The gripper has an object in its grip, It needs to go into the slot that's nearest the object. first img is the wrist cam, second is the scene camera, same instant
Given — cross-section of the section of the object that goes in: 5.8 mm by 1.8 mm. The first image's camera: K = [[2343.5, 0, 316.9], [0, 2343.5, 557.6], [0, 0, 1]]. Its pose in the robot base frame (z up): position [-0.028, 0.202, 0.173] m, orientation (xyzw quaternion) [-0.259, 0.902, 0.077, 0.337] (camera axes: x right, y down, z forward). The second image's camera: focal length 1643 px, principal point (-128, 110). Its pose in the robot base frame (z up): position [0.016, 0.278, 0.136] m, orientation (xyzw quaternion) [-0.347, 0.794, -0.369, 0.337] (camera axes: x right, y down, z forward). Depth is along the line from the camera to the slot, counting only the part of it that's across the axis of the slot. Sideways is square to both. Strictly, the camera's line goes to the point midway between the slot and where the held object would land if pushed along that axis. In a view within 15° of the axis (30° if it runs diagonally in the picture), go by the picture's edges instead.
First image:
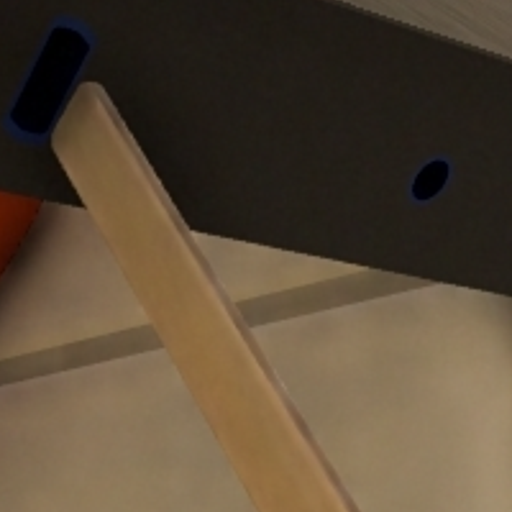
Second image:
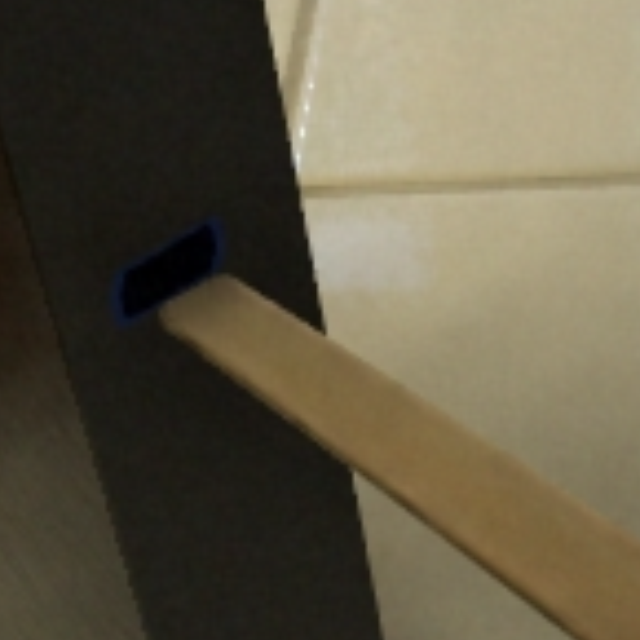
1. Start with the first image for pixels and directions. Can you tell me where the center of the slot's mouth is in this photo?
(49, 81)
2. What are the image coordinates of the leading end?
(73, 111)
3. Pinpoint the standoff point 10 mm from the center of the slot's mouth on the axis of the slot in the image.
(133, 160)
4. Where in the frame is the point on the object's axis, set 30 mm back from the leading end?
(247, 410)
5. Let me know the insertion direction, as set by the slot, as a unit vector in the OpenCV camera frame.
[-0.59, -0.61, 0.53]
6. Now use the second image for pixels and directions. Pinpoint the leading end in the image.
(192, 297)
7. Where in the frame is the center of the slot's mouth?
(168, 272)
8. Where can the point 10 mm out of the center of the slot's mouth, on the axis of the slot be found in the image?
(268, 345)
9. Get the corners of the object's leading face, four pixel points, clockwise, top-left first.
(153, 309), (225, 269), (232, 286), (159, 326)
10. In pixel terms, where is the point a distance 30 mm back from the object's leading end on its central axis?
(490, 528)
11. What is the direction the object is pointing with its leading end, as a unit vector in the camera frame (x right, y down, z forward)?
[-0.27, -0.25, 0.93]
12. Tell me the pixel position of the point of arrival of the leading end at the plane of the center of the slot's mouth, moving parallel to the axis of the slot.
(163, 276)
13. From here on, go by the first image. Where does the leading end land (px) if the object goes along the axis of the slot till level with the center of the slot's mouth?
(48, 87)
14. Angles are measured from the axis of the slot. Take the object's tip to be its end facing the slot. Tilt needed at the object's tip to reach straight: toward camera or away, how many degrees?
Toward, 8°
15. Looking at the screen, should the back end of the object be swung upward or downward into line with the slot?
upward
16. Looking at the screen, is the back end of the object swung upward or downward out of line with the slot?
downward
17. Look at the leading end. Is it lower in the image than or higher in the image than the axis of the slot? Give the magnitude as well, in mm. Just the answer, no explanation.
Lower, 0.3 mm
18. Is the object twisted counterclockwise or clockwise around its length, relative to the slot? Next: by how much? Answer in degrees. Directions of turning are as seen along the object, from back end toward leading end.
Counterclockwise, 2 degrees
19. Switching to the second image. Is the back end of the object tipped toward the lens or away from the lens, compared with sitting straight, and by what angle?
Toward the lens, 13°
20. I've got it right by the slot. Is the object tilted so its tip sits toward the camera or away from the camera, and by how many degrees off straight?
Tip away from the camera, 13°
